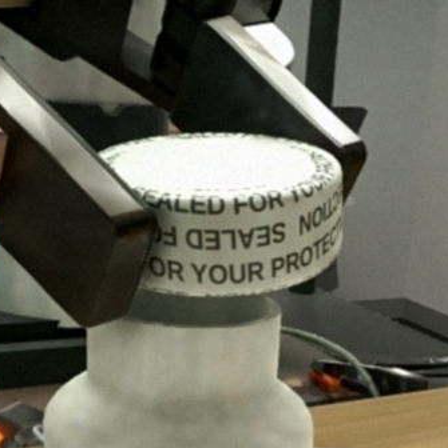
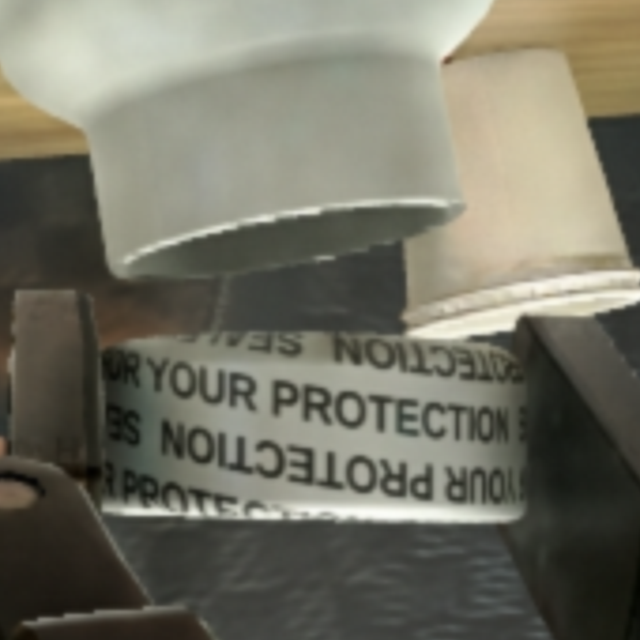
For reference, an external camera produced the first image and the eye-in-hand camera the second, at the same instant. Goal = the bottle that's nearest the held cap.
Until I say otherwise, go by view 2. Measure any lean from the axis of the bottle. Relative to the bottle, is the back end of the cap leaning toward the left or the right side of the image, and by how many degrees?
Toward the left side, 9.9 degrees
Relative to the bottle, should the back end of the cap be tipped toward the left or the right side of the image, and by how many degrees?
Toward the right side, 9.9 degrees
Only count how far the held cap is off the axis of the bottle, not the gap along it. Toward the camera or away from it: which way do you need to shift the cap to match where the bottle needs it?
Toward
